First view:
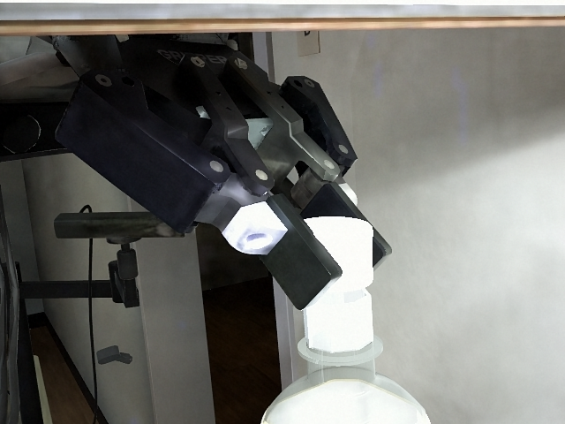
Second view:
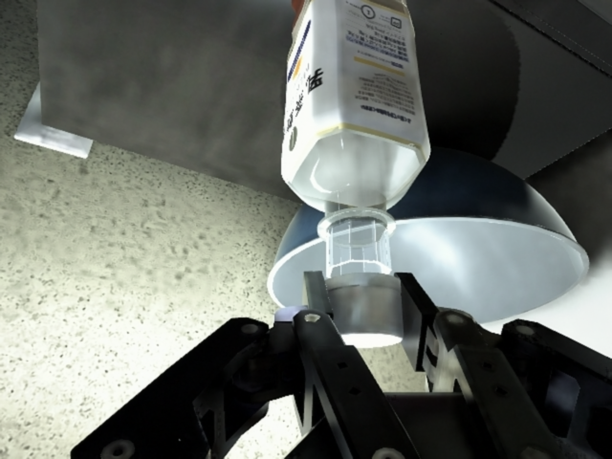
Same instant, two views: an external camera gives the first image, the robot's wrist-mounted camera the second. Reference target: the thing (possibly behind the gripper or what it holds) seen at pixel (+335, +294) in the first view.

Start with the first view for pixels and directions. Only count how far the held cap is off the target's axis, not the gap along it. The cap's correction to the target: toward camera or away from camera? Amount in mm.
Toward camera, 1.1 mm.

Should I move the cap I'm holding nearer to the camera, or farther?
I should move it nearer.

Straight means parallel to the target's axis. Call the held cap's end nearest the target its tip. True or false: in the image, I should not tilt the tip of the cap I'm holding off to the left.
True

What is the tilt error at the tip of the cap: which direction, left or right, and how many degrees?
Left, 4.0°

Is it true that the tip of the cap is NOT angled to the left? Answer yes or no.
no

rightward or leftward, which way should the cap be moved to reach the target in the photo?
rightward

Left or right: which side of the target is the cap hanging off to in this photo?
left
